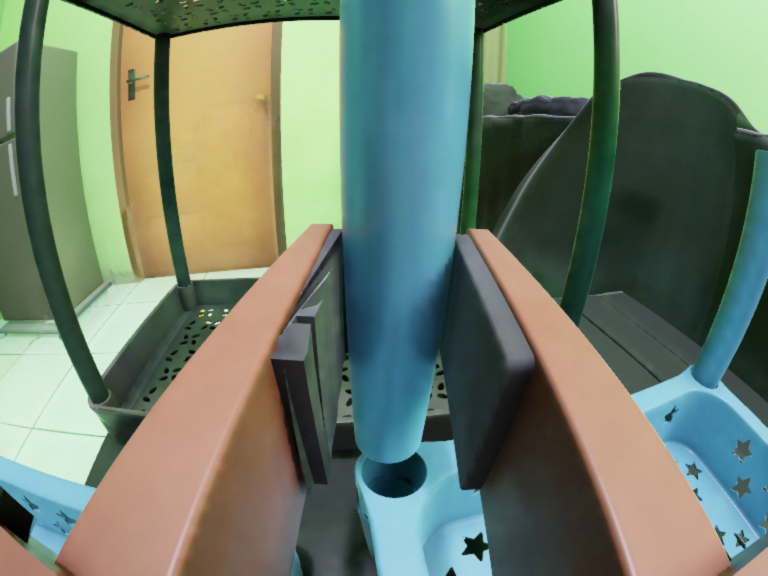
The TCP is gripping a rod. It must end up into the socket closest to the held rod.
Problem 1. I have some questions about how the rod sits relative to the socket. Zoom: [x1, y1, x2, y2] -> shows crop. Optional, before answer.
[180, 166, 590, 576]
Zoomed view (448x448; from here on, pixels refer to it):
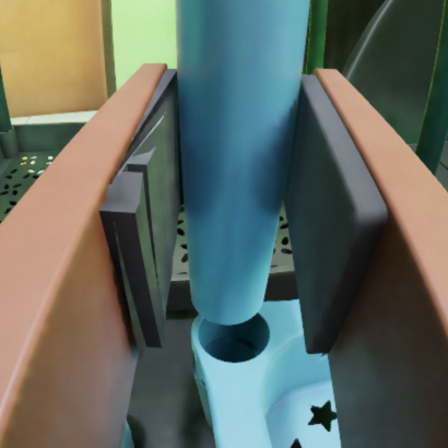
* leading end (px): [227, 297]
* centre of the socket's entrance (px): [233, 332]
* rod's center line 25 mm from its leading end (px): [231, 224]
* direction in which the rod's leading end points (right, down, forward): [-0.03, 0.88, 0.47]
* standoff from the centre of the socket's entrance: 14 mm
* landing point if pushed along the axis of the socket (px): [225, 329]
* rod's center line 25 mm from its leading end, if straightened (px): [231, 220]
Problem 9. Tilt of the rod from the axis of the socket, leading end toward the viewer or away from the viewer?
away
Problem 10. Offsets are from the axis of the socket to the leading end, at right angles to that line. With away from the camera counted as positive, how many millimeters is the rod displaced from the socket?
1 mm
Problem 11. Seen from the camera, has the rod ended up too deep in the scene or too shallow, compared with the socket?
Too deep
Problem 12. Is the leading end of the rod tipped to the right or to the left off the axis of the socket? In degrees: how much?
0°
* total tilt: 2°
